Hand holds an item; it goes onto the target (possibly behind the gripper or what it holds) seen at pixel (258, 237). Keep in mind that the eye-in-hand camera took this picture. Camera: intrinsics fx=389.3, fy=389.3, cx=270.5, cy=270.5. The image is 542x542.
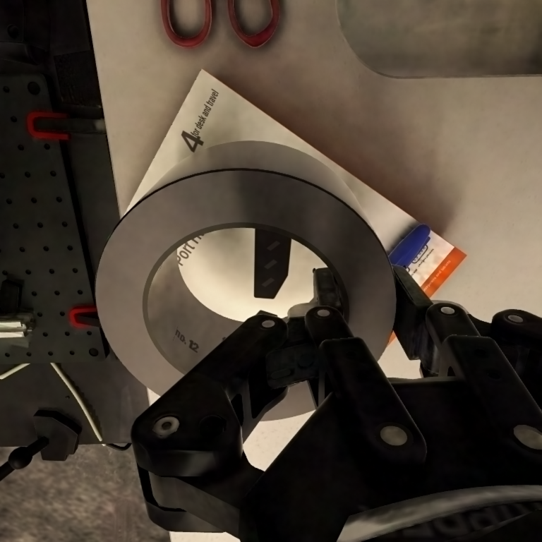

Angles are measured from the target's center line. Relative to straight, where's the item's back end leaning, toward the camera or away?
It's leaning away from the camera.

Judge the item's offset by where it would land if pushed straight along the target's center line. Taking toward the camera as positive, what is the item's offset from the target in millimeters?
1 mm

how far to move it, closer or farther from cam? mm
farther, 1 mm

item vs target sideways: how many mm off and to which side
2 mm, left
